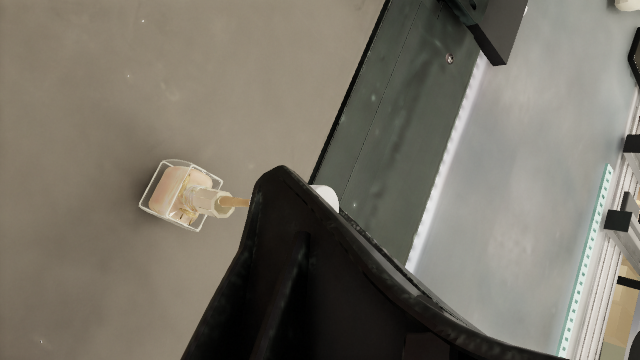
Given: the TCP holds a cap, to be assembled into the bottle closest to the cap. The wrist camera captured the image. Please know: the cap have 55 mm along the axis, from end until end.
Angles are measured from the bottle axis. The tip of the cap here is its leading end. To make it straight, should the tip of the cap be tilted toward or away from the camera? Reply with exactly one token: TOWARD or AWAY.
AWAY
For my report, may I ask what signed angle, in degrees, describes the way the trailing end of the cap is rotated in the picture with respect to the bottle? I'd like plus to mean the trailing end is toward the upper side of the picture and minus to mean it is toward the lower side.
+5°
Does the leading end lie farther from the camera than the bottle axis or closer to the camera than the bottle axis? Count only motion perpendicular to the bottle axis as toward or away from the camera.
closer
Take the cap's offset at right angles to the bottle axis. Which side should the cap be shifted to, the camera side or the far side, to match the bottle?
The far side, 3.0 mm.
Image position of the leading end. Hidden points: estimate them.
(220,200)
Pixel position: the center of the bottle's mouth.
(223,205)
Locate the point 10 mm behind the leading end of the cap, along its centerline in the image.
(235,202)
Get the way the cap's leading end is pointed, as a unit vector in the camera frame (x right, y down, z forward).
[-0.75, -0.02, 0.66]
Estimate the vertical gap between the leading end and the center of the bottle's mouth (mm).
2.1
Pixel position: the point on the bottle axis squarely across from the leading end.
(225,205)
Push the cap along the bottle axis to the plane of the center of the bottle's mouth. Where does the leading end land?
(217,200)
